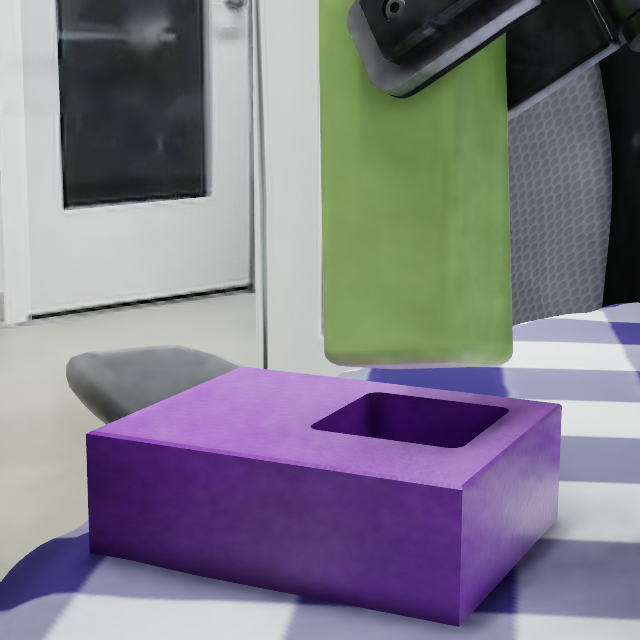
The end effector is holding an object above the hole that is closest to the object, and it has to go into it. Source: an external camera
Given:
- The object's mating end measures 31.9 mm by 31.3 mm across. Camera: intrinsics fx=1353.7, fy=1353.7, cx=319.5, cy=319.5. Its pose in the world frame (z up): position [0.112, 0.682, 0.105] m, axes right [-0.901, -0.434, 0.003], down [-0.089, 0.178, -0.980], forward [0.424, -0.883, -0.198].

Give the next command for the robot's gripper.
Tilt the object's upper end 2 deg to the right and 15 deg nearer to the camera, pivoting on its lower end. Twist it 4 deg anticlockwise, as seen from its upper end. Shift the object 1.6 mm to the left and 1.1 mm further from the camera. Then slide it straight in.
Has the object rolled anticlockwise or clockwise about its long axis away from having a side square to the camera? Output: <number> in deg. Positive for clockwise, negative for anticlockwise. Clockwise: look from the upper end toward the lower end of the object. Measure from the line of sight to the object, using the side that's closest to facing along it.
+25
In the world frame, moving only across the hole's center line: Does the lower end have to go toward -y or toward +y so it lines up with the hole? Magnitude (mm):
-y, 0.5 mm
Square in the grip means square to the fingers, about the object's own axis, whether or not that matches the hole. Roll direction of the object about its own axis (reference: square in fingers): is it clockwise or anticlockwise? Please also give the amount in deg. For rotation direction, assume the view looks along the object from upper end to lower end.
anticlockwise, 6 deg
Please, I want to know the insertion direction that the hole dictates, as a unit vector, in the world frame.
[0.00, 0.00, -1.00]
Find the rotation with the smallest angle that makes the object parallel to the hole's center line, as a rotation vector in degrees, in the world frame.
[-14, -8, 0]
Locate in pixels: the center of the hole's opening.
[412, 418]
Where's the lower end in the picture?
[420, 366]
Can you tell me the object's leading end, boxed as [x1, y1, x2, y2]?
[322, 361, 514, 370]
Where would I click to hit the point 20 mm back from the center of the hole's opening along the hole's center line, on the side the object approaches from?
[413, 326]
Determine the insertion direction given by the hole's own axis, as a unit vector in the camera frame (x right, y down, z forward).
[0.00, 0.98, 0.20]
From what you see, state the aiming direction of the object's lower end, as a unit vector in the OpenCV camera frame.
[0.01, 1.00, -0.07]
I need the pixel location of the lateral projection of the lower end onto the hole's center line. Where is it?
[413, 365]
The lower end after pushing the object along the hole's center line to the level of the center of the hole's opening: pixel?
[419, 419]
